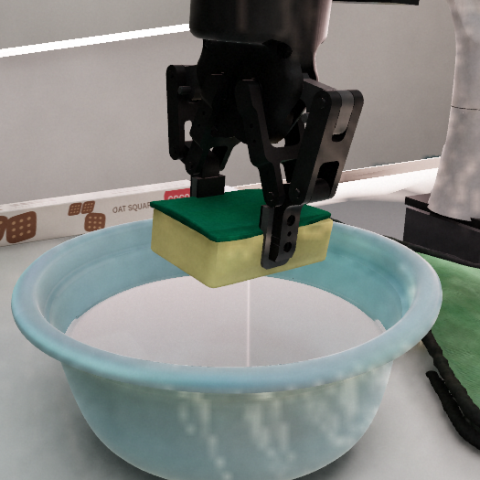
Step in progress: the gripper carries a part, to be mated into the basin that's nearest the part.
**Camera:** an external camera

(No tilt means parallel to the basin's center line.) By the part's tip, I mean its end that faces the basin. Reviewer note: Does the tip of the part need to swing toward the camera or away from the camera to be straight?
The tip needs to swing 2° toward the camera.
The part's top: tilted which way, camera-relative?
Toward the camera.
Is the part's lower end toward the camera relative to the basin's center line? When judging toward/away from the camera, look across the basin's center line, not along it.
no
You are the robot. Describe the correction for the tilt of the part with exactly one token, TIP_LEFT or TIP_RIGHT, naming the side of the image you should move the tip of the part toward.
TIP_RIGHT
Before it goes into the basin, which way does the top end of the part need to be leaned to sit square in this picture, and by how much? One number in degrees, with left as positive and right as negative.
7°
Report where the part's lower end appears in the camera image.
x=237, y=255
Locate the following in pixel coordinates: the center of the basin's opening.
x=223, y=295
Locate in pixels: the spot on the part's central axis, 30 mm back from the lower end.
x=243, y=210
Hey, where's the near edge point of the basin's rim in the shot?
x=221, y=390
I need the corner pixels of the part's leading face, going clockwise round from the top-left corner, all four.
x=145, y=249, x=257, y=229, x=327, y=261, x=211, y=290
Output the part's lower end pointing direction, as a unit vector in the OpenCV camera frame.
[-0.09, 0.93, 0.37]
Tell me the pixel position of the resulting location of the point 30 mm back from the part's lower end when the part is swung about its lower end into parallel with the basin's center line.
x=237, y=209
